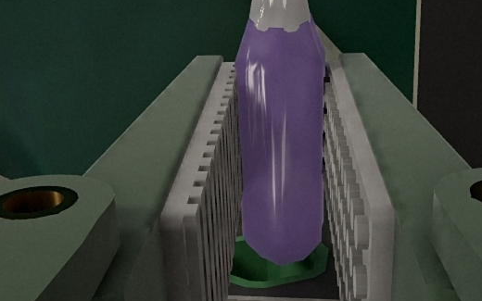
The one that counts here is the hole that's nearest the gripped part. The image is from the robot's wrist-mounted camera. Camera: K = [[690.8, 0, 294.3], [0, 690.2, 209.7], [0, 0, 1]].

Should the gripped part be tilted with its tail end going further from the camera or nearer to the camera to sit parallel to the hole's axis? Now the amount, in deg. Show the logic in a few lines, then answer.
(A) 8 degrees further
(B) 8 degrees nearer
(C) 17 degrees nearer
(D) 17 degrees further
If it were straight, the gripped part would be seen about 66° from end-on
It's seen about 49° from end-on
Its tail end leans 66 - 49 = 17° nearer to the camera, so its leading end points further from the camera
=> D

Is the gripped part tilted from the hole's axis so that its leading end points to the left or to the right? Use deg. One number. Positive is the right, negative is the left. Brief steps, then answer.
Leading end at (284, 247)
30 mm back along its center line: (281, 116)
If it were straight, that would be at (280, 98)
The difference has a component of 0.2 px to the left
At about 5.63 px/mm, that's 0.2 / 5.63 = 0.0 mm
Its tail end leans asin(0.0 / 30) = 0° that way
=> 0
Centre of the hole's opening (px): (265, 257)
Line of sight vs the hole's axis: 65 degrees
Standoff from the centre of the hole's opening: 2.4 mm
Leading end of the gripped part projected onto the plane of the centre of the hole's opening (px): (284, 258)
